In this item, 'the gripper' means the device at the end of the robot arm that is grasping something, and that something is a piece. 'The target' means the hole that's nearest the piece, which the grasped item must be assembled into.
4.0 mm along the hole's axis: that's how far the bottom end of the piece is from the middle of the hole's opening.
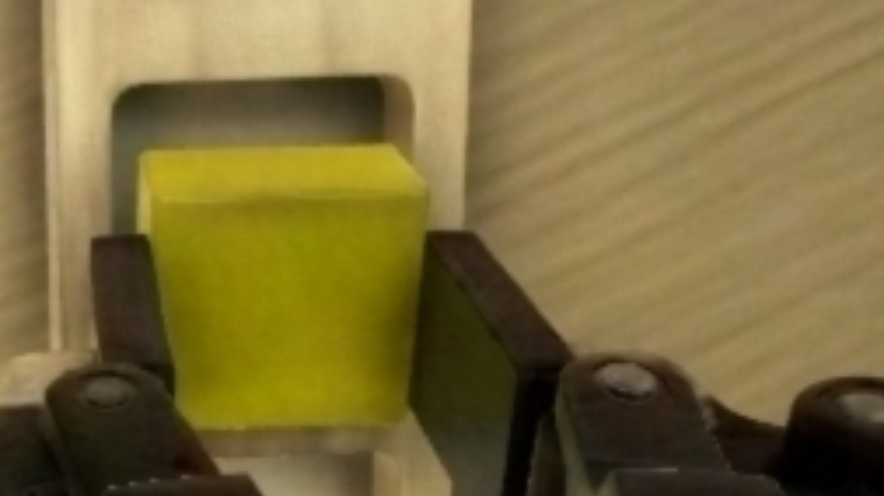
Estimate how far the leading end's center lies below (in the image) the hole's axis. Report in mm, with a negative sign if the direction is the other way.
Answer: 3.2

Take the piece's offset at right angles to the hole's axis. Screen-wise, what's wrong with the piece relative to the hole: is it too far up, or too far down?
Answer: It's too far down on the screen.

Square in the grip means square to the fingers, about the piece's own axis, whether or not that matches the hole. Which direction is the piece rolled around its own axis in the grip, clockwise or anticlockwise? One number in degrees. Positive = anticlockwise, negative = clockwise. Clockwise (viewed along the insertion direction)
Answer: 0

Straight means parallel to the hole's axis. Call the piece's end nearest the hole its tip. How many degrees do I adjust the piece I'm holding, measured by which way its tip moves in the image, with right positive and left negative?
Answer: -4°

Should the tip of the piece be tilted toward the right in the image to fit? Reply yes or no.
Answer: no

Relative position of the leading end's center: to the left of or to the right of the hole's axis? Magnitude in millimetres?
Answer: 1.2 mm left

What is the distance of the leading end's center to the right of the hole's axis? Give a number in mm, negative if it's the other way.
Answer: -1.2

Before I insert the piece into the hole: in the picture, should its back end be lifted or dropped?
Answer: Lifted

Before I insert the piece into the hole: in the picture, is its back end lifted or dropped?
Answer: Dropped

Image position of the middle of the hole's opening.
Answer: [262, 230]

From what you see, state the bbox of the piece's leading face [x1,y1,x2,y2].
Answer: [134, 141, 395, 371]

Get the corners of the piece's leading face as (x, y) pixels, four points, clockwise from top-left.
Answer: [137, 148], [395, 141], [374, 365], [134, 371]

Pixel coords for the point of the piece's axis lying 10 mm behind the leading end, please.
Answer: [274, 292]

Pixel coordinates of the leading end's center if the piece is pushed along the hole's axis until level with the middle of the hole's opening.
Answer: [252, 254]
